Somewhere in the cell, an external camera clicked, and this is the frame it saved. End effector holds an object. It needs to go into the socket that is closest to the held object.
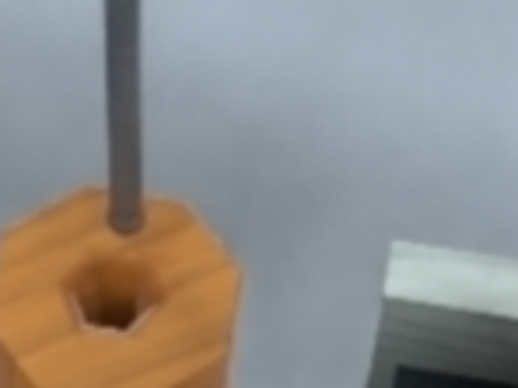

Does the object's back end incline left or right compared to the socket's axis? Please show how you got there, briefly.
Leading end at (126, 227)
20 mm back along its center line: (123, 87)
If it were straight, that would be at (130, 85)
The difference has a component of 6.5 px left
At about 12.29 px/mm, that's 6.5 / 12.29 = 0.5 mm
Its back end leans asin(0.5 / 20) = 1° that way, so its leading end points right
Answer: Left
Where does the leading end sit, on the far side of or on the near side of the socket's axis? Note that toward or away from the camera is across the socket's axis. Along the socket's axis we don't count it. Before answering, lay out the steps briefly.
Leading end at (126, 227), socket at (111, 291)
Gap along the axis ≈ 1.3 mm
Pushed straight in, it lands at (125, 236)
Its miss has a component of 55.2 px to the far side
Scale that way ≈ 9.37 px/mm
Offset = 55.2 / 9.37 = 5.9 mm
Answer: Far side
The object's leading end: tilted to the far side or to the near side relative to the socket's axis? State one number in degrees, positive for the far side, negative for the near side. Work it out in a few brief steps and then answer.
Leading end at (126, 227)
20 mm back along its center line: (123, 87)
If it were straight, that would be at (130, 85)
The difference has a component of 2.0 px to the near side
At about 9.72 px/mm, that's 2.0 / 9.72 = 0.2 mm
Its back end leans asin(0.2 / 20) = 1° that way, so its leading end points to the far side
Answer: +1
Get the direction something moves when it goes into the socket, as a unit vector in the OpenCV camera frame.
[-0.03, 0.49, 0.87]
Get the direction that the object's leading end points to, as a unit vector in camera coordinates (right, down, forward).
[0.00, 0.48, 0.88]
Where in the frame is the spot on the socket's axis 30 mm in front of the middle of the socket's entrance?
(116, 74)
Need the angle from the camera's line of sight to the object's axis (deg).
35 degrees
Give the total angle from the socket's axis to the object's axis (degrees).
2 degrees
